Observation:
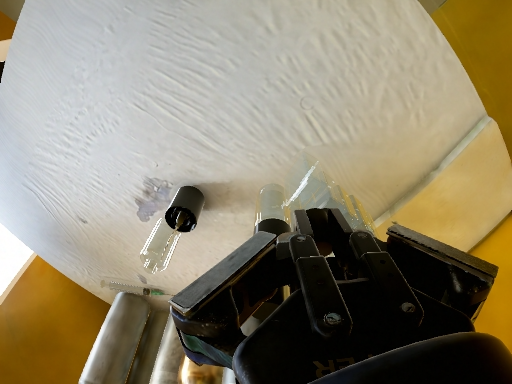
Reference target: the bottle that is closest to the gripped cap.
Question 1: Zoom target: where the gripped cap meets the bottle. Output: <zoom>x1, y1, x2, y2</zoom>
<zoom>280, 170, 380, 270</zoom>
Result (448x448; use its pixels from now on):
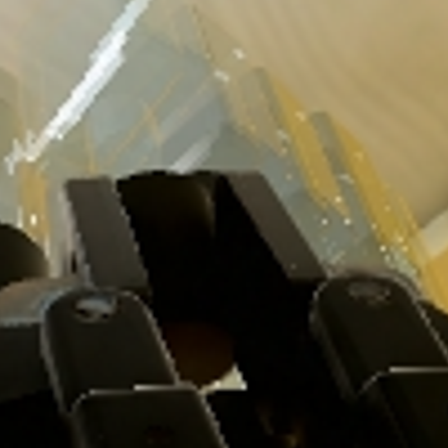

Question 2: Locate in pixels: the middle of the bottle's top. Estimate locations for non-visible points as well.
(126, 160)

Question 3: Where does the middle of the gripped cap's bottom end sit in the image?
(149, 213)

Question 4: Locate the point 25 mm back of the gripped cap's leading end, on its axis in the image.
(172, 347)

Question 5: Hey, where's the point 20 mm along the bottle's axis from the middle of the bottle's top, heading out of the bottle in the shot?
(141, 233)

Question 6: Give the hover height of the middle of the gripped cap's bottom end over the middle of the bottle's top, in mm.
20 mm

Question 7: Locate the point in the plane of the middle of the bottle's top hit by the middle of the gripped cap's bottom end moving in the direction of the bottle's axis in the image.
(134, 140)

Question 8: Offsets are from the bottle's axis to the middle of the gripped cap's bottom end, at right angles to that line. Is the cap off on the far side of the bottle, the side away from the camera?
No

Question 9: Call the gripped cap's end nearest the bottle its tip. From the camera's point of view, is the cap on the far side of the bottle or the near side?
The near side

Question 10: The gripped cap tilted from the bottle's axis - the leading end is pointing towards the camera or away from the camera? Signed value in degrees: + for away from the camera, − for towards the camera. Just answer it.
-12

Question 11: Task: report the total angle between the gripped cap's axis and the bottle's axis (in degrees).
12°
